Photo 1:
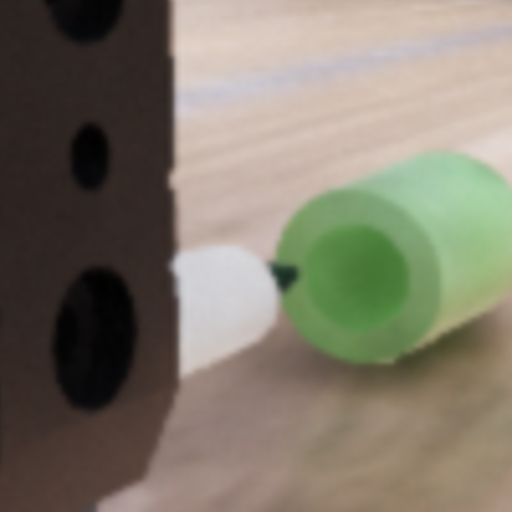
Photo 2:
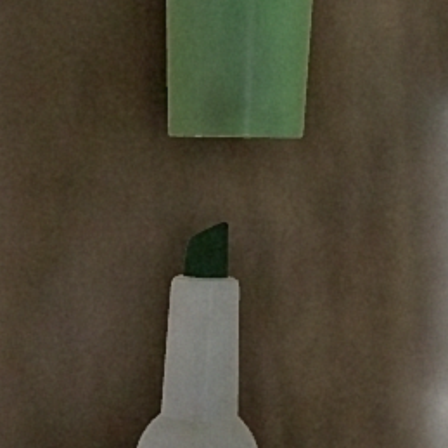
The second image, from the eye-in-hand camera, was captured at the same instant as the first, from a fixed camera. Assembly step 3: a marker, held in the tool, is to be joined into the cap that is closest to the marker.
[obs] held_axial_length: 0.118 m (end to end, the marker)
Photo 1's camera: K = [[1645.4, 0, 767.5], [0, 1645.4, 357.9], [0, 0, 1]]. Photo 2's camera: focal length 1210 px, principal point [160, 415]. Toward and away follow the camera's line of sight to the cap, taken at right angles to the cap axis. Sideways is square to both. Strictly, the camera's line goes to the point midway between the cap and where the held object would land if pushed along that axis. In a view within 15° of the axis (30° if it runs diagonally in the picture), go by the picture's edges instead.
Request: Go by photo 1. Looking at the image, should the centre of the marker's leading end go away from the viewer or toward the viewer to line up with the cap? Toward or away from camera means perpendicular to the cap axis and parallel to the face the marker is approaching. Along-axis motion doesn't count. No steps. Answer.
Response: Toward

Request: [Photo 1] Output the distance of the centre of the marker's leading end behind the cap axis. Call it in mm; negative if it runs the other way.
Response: +1.2

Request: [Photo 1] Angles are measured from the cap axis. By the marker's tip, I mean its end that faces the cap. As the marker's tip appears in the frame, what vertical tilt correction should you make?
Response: Tip tilted up

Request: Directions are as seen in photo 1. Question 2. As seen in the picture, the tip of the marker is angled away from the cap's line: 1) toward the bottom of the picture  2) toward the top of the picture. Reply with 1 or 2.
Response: 1

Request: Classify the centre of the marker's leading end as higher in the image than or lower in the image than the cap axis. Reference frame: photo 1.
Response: Higher

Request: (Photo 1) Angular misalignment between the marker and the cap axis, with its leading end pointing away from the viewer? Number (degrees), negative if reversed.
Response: 0.0
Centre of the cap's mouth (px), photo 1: [356, 277]
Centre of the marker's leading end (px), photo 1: [283, 277]
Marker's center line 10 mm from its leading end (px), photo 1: [221, 297]
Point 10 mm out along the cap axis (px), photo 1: [307, 301]
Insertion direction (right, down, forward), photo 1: [0.16, -0.24, 0.96]
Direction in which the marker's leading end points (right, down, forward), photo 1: [0.18, -0.20, 0.96]
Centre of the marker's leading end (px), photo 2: [214, 221]
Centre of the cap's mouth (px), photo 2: [235, 136]
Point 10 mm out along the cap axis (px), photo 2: [232, 223]
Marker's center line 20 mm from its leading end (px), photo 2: [207, 390]
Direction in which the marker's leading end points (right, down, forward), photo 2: [0.04, -0.98, -0.18]
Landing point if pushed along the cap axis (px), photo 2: [217, 136]
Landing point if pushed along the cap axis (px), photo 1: [332, 256]

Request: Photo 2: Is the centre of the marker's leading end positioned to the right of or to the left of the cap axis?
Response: Left

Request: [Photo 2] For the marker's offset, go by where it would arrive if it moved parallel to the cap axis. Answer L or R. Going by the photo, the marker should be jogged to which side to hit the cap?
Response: R
